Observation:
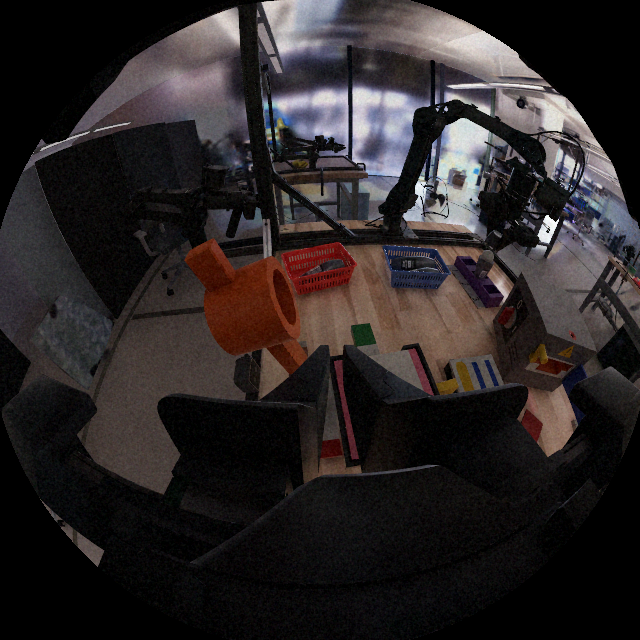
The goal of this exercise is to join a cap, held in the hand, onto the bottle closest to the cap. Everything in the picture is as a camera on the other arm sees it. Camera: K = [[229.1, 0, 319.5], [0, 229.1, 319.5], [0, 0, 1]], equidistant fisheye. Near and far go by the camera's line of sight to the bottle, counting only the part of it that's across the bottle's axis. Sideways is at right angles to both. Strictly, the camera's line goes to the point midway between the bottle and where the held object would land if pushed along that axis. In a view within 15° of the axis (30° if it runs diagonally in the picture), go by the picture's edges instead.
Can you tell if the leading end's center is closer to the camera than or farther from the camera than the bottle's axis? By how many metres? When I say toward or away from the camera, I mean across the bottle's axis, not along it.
Hard to tell from this view: probably between 0.013 m closer and 0.017 m farther. I'd look again from closer, or from another side.
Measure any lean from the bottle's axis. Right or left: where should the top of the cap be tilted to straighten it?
left
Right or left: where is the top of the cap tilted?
right
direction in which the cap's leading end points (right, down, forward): [0.02, 0.55, 0.84]
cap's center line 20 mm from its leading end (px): (496, 237)
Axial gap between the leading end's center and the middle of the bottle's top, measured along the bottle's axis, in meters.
Hard to tell from this far: probably 0.000 to 0.061 m. A closer look would help.
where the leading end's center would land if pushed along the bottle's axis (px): (489, 251)
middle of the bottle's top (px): (490, 251)
